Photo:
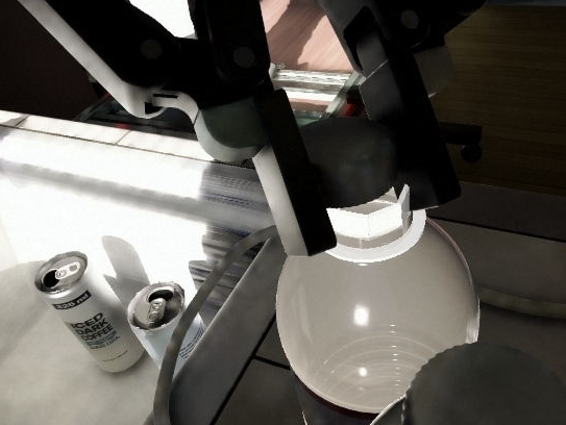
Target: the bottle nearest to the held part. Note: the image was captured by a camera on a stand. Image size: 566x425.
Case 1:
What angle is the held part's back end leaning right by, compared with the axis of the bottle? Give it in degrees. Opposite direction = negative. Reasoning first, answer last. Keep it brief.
Bottom at (340, 177)
10 mm back along its center line: (337, 143)
If it were straight, that would be at (336, 146)
The difference has a component of 1.1 px right
At about 3.94 px/mm, that's 1.1 / 3.94 = 0.3 mm
Its back end leans asin(0.3 / 10) = 2° that way, so its bottom points left
So: 2
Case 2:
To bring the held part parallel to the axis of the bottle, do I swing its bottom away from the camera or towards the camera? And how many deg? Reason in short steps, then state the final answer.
If it were straight, the held part would be seen about 52° from end-on
It's seen about 59° from end-on
Its back end leans 59 - 52 = 7° away from the camera, so its bottom points towards the camera
So: away, 7°
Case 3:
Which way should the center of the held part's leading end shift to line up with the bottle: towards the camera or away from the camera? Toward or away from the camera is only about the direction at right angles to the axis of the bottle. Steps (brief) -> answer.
Bottom at (340, 177), bottle at (364, 186)
Gap along the axis ≈ 2.0 mm
Pushed straight on, it lands at (341, 183)
Its miss has a component of 5.8 px away from the camera
Scale that way ≈ 2.37 px/mm
Offset = 5.8 / 2.37 = 2.4 mm
So: towards
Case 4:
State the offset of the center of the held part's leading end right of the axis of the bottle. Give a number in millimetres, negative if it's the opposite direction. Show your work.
Bottom at (340, 177), bottle at (364, 186)
Gap along the axis ≈ 2.0 mm
Pushed straight on, it lands at (341, 183)
Its miss has a component of 21.9 px left
Scale that way ≈ 3.78 px/mm
Offset = 21.9 / 3.78 = 5.8 mm
So: -5.8
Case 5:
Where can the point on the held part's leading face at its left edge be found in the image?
(284, 182)
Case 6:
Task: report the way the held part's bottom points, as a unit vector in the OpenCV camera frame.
[0.10, 0.85, 0.52]
